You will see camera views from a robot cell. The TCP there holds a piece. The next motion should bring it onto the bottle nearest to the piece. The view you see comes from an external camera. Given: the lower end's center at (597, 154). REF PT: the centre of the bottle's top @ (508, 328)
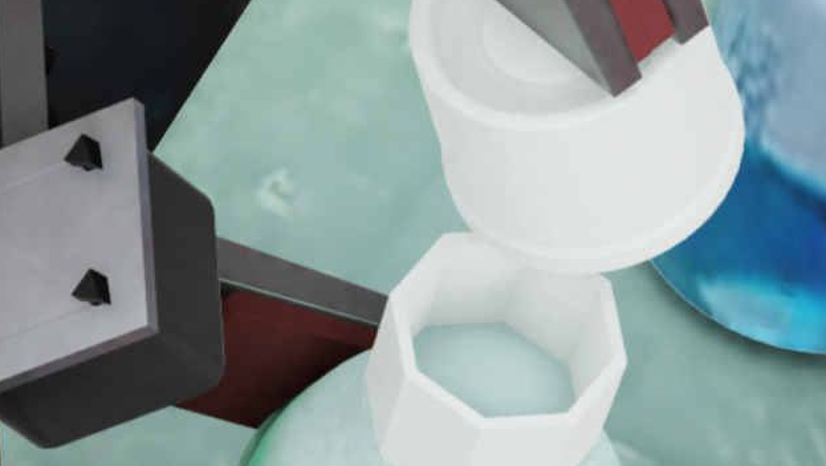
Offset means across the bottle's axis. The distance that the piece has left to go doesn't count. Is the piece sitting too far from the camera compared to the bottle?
Yes
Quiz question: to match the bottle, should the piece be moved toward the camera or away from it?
Toward it
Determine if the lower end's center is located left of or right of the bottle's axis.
right
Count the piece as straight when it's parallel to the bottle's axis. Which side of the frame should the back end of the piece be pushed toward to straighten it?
Right
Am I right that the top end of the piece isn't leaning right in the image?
Yes
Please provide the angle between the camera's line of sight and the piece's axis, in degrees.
36.1 degrees
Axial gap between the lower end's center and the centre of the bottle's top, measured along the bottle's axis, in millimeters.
22.5 mm
